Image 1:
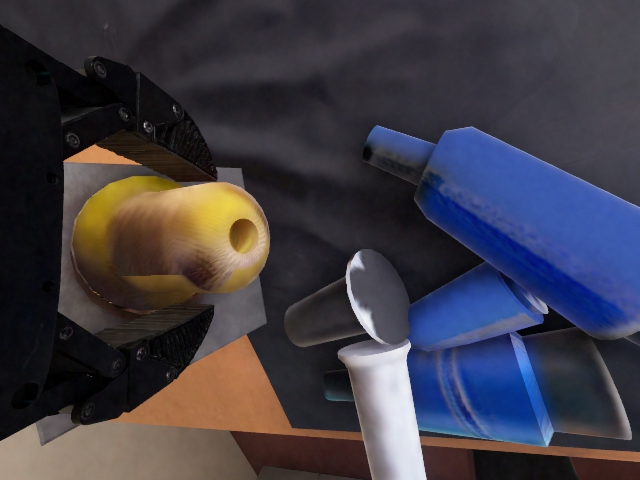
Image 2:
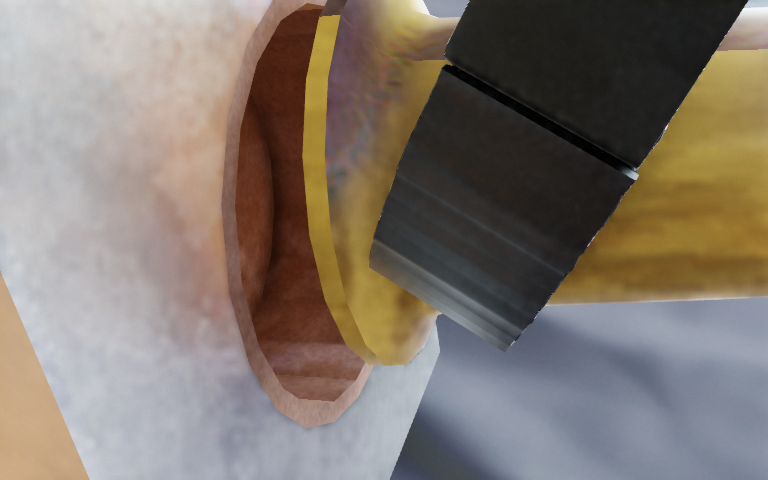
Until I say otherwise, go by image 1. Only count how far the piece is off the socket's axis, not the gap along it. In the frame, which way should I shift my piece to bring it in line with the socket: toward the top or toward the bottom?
bottom
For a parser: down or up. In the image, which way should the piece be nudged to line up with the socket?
down
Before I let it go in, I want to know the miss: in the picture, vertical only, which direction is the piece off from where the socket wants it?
Up
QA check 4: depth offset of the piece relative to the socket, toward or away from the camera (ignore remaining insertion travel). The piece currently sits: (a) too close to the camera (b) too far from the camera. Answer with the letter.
a
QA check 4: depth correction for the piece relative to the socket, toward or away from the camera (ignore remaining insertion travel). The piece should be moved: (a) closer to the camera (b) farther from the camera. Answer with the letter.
b
